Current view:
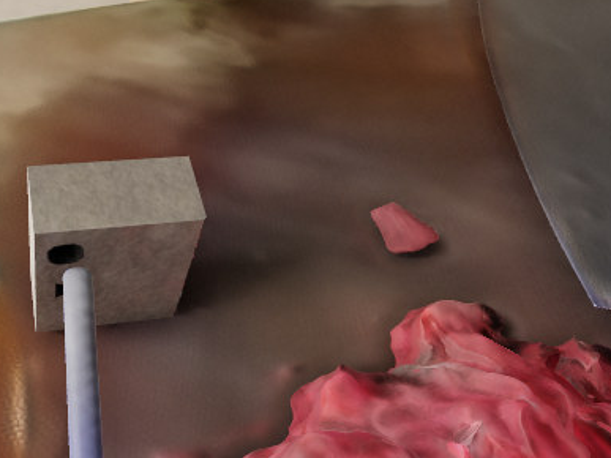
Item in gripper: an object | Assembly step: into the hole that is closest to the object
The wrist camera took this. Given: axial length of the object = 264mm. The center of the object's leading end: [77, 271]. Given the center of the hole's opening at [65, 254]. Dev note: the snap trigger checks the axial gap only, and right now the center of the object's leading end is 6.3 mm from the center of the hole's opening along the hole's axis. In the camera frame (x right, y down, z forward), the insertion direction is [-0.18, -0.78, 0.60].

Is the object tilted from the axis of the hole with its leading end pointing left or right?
right

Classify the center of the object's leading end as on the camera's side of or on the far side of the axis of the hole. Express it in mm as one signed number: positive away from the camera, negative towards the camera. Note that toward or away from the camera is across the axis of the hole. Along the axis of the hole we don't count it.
-1.7

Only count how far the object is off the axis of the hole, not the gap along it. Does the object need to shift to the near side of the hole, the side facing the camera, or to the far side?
far

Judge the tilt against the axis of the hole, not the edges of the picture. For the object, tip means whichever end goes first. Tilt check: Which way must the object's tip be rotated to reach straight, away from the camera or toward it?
The tip must be rotated 7° away from the camera.

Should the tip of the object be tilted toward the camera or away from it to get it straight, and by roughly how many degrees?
Away from the camera, 7°

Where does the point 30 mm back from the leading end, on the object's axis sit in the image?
[83, 402]

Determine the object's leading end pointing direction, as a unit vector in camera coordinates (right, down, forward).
[-0.10, -0.85, 0.51]

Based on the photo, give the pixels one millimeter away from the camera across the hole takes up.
2.2

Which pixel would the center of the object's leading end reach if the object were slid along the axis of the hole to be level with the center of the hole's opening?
[74, 249]
